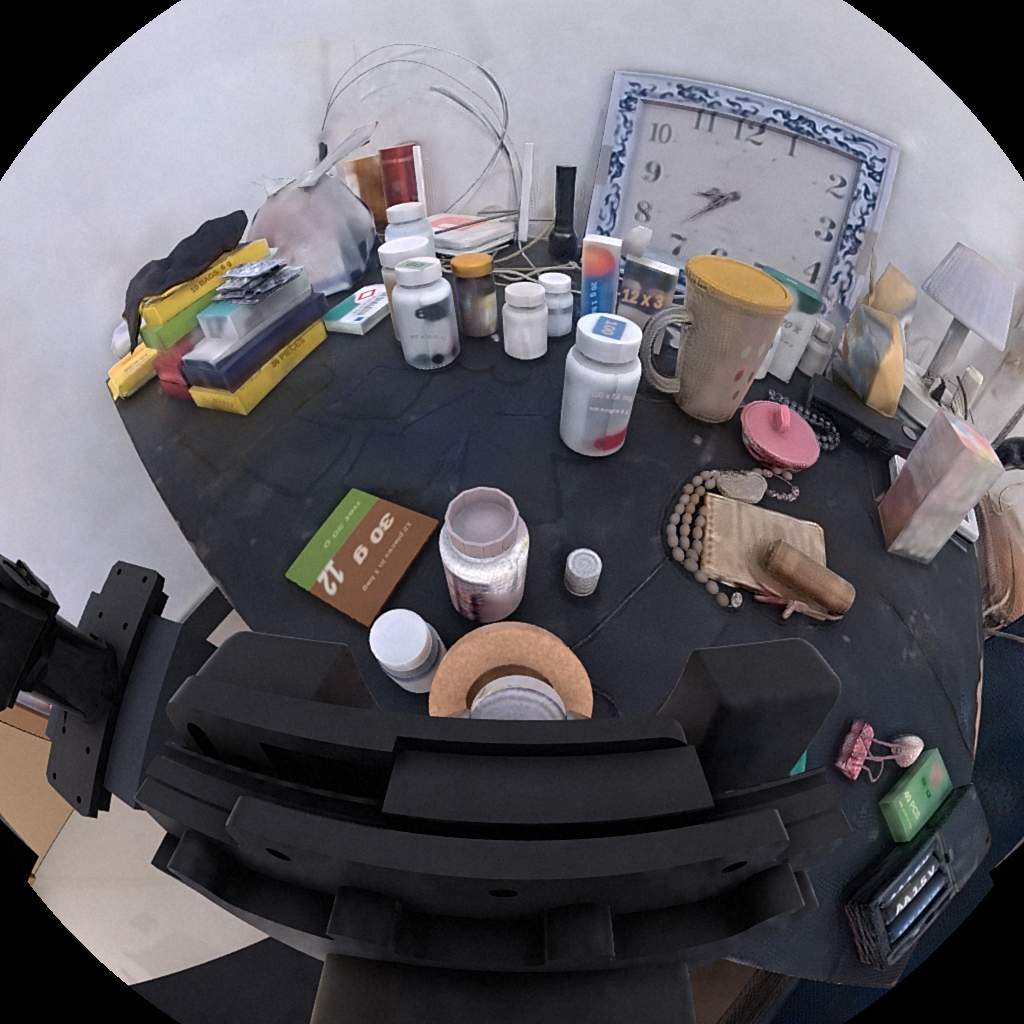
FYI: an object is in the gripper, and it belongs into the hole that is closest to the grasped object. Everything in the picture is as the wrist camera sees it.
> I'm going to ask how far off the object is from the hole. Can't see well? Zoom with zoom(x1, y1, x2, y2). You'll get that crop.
zoom(400, 580, 610, 790)
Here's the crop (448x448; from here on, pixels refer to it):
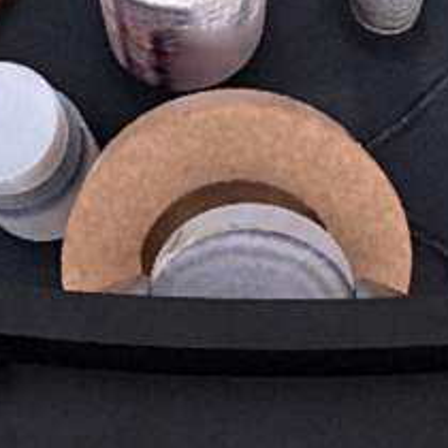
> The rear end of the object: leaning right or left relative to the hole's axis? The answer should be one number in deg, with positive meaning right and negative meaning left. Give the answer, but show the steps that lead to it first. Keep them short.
Leading end at (252, 290)
10 mm back along its center line: (251, 315)
If it were straight, that would be at (256, 311)
The difference has a component of 5.9 px left
At about 5.78 px/mm, that's 5.9 / 5.78 = 1.0 mm
Its rear end leans asin(1.0 / 10) = 6° that way, so its leading end points right
=> -6
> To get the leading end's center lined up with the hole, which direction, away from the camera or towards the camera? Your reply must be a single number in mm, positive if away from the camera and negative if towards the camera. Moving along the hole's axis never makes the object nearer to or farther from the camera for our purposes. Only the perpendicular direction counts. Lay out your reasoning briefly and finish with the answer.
Leading end at (252, 290), hole at (238, 273)
Gap along the axis ≈ 8.7 mm
Pushed straight in, it lands at (248, 274)
Its miss has a component of 2.8 px away from the camera
Scale that way ≈ 4.67 px/mm
Offset = 2.8 / 4.67 = 0.6 mm
=> -0.6
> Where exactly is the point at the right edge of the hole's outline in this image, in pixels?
(337, 255)
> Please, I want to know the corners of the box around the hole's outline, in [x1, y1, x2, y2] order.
[137, 180, 337, 360]
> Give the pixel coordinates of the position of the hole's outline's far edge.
(254, 359)
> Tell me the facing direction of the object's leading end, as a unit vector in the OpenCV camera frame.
[0.03, 0.01, 1.00]
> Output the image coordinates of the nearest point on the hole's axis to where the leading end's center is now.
(241, 289)
